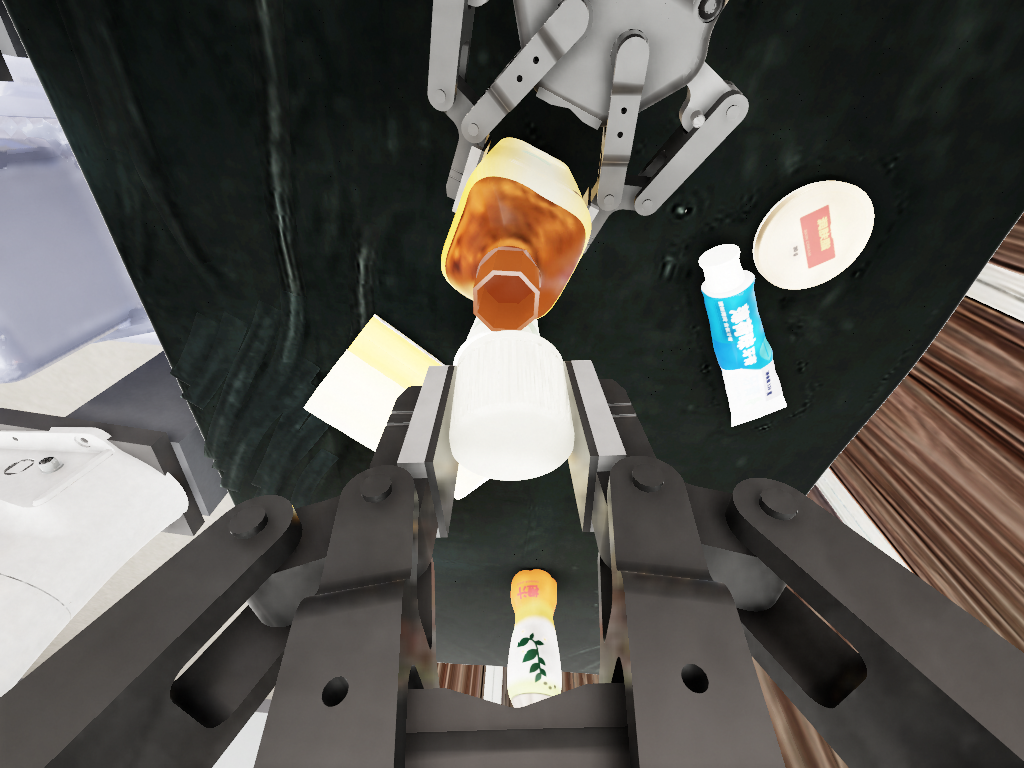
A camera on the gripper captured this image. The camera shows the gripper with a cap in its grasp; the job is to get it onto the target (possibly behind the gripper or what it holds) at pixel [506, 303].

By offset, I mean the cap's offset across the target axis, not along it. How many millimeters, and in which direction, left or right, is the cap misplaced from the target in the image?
3.5 mm, right
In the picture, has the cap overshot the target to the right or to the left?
It has overshot to the right.
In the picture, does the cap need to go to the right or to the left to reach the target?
It needs to go to the left.
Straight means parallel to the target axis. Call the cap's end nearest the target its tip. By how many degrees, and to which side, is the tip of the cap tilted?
4° to the left
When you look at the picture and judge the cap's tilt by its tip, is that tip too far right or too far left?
The tip is too far left.
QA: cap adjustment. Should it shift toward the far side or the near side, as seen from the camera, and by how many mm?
Near side, 5.1 mm
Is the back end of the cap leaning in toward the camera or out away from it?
away
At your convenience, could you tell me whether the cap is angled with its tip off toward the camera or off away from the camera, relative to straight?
Toward
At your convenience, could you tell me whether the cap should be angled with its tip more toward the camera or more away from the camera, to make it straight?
Away
